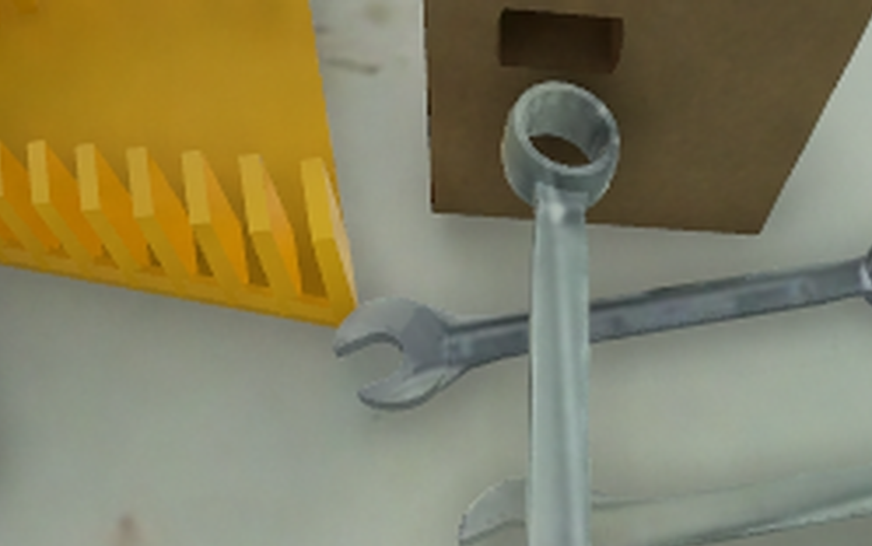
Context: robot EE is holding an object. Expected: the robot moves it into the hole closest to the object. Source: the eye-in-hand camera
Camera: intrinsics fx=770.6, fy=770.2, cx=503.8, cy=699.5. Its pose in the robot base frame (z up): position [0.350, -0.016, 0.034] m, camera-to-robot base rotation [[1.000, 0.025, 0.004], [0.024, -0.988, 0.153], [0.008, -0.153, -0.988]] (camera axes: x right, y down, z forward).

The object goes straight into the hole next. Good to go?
Not yet. Swing the object's tail end 2 degrees away from the viewer, pivoting on its leading end. Roll it 8 degrees anticlockwise, as seen from its tail end. Move the object 0.62 cm toward the viewer. Then push it straight in.
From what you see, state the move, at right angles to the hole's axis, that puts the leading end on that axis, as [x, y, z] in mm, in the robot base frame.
[-0.7, 0.0, 6.1]
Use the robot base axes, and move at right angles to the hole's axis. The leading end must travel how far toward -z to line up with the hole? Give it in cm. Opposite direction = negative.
-0.61
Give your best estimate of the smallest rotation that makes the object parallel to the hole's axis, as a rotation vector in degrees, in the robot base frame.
[2, 0, 0]
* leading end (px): (560, 102)
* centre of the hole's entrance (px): (559, 42)
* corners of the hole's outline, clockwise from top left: (497, 7), (628, 18), (615, 75), (494, 65)
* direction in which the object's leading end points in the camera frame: [0.02, -0.98, 0.20]
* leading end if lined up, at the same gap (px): (559, 65)
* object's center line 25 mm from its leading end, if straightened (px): (558, 243)
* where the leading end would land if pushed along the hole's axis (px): (561, 81)
